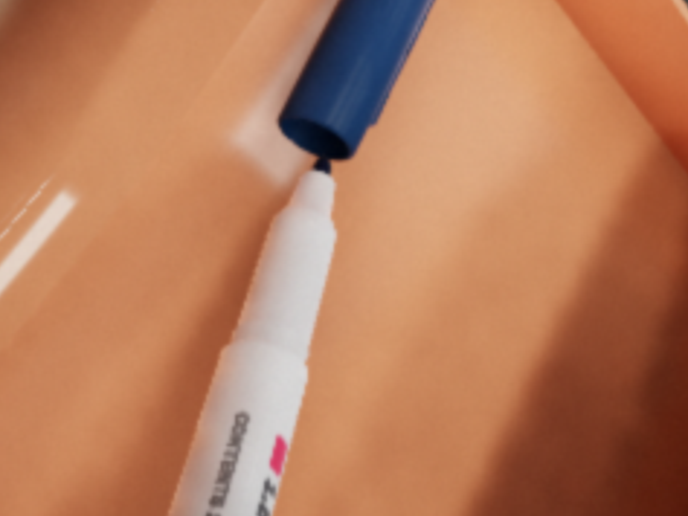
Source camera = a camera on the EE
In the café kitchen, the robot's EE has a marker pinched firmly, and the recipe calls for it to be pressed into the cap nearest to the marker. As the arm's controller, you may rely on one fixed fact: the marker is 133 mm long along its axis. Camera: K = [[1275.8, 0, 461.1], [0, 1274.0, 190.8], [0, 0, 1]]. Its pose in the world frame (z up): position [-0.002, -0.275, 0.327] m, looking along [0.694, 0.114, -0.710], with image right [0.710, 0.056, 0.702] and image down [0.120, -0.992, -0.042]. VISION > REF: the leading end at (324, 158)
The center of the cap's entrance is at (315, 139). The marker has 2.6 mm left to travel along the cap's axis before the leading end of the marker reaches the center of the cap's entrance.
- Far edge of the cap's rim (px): (308, 152)
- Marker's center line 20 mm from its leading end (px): (289, 277)
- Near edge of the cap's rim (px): (321, 125)
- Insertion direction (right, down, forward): [0.37, -0.84, 0.41]
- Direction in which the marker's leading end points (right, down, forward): [0.13, -0.72, 0.68]
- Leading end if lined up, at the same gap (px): (306, 155)
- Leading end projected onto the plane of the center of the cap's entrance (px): (333, 141)
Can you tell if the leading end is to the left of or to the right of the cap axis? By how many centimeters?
0.22 cm right
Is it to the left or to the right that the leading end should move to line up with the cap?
Left
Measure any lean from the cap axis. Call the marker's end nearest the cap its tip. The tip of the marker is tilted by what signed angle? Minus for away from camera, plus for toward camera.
-21°
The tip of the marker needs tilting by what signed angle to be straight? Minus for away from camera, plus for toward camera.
+21°
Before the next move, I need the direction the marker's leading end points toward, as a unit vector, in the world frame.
[0.48, 0.80, -0.36]
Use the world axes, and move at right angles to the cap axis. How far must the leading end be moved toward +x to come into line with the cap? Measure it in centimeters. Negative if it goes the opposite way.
-0.08
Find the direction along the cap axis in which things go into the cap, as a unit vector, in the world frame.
[0.44, 0.90, 0.01]
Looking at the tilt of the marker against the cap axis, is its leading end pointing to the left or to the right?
Left
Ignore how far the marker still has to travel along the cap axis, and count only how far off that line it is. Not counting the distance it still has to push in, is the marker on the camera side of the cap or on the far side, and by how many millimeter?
On the camera side, 2.0 mm.
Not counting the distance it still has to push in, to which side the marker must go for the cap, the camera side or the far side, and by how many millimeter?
To the far side, 2.0 mm.
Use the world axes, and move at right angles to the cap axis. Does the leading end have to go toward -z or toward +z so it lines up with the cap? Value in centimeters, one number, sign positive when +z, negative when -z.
-0.28
